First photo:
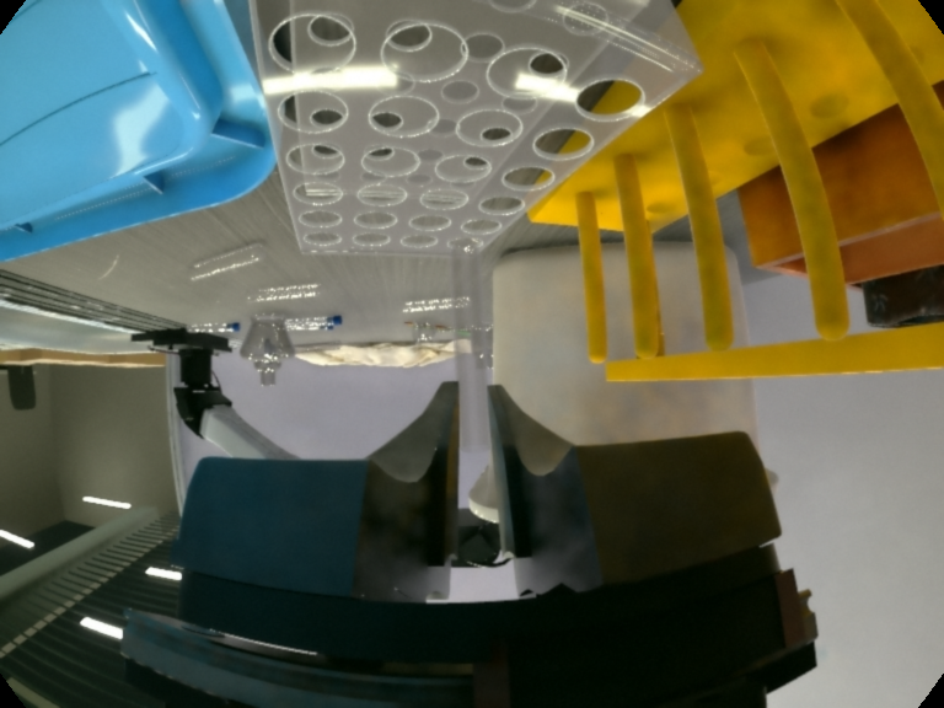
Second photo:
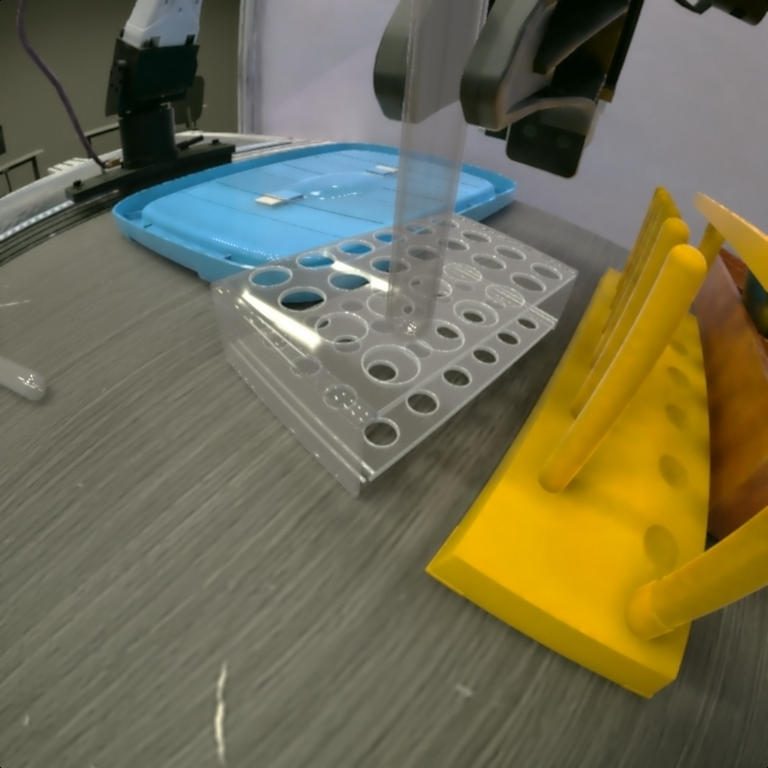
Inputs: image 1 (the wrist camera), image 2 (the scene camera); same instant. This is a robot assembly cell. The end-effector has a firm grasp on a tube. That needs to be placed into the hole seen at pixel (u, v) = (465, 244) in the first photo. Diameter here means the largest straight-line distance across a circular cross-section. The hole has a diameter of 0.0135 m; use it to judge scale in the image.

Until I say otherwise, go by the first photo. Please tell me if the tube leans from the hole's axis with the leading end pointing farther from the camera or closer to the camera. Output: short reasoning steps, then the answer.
If it were straight, the tube would be seen about 70° from end-on
It's seen about 76° from end-on
Its tail end leans 76 - 70 = 6° farther from the camera, so its leading end points closer to the camera
Final answer: closer
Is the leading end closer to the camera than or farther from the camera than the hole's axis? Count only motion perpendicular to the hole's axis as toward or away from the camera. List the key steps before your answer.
The first photo: leading end at [464, 241], hole at [465, 244]
The second photo: leading end at [406, 335], hole at [391, 362]
Let g be the gap along the axis, d the offset away from the first photo's camera, and s the offset to the right in the first photo
s ≈ -0.4 mm
In the first photo it looks -0.9 mm out along the axis: 0.94 g + 0.33 d = -0.9
In the second photo it looks 7.5 mm out along the axis: 0.75 g - 0.62 d - 0.23 s = 7.5
Solving: g = 2.3 mm, d = -9.2 mm
Final answer: closer
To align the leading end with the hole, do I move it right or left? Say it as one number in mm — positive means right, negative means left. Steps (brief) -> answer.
Leading end at [464, 241], hole at [465, 244]
Gap along the axis ≈ 2.2 mm
Pushed straight in, it lands at [463, 236]
Its miss has a component of 1.1 px left
Scale that way ≈ 2.58 px/mm
Offset = 1.1 / 2.58 = 0.4 mm
Final answer: 0.4
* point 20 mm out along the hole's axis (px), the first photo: [467, 292]
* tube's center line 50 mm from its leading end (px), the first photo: [471, 375]
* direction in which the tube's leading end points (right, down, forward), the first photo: [-0.05, -1.00, -0.05]
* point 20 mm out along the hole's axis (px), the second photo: [401, 291]
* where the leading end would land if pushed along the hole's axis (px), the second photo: [405, 342]
